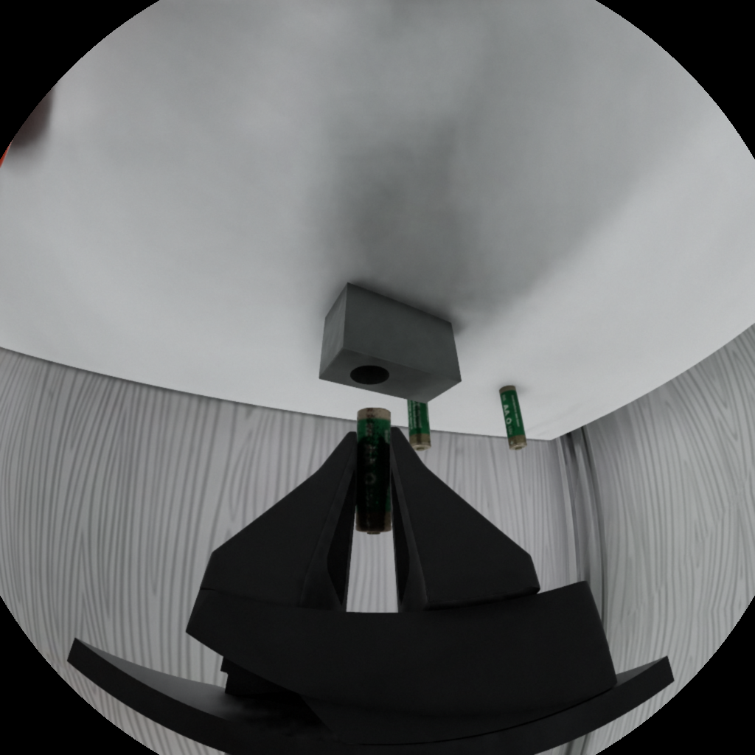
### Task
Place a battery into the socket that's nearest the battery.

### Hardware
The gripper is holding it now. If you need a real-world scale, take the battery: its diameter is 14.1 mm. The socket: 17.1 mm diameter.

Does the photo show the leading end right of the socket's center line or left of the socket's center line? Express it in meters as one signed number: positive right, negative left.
0.0017
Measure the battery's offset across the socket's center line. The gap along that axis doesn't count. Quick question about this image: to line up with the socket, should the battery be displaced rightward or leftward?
It should be displaced leftward.
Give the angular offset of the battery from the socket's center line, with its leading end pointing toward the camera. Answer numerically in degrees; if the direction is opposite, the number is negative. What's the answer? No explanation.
6
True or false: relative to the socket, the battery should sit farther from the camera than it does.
False
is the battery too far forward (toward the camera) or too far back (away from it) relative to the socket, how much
too far back, 2.1 mm
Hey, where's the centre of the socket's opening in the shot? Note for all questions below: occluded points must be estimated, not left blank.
(369, 375)
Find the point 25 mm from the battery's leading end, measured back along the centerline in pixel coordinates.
(373, 471)
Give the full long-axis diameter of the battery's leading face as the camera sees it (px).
34
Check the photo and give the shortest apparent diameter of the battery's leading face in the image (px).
10
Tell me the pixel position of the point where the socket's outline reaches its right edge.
(389, 375)
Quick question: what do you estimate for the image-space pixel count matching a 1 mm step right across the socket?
2.3
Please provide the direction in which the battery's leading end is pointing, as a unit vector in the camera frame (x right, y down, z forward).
[0.00, -0.92, 0.39]
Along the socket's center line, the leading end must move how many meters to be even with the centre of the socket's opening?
0.0159 m
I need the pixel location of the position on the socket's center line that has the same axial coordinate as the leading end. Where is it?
(369, 409)
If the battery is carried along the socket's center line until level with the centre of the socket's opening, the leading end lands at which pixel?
(373, 377)
